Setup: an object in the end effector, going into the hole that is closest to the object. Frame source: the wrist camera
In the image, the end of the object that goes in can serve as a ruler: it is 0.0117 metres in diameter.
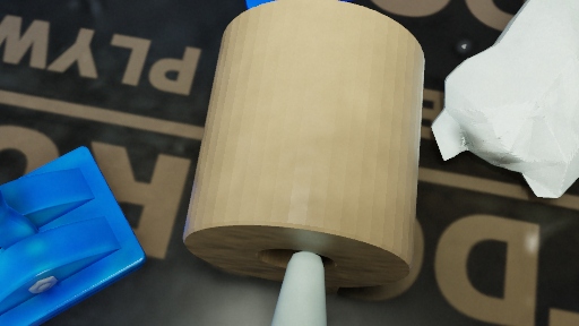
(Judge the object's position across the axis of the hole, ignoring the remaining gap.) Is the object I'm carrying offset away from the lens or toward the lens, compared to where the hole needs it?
It's offset toward the lens.
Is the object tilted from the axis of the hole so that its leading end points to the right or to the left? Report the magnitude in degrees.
Left, 1 degree
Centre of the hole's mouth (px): (296, 260)
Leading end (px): (307, 252)
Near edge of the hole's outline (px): (297, 250)
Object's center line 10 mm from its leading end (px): (301, 307)
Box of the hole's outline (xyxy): [255, 248, 336, 270]
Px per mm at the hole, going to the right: 5.2
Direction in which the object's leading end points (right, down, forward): [0.12, -0.92, 0.38]
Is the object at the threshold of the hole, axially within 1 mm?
Yes
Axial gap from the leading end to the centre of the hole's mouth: 0.3 mm
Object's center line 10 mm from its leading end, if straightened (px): (300, 307)
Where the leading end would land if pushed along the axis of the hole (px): (307, 251)
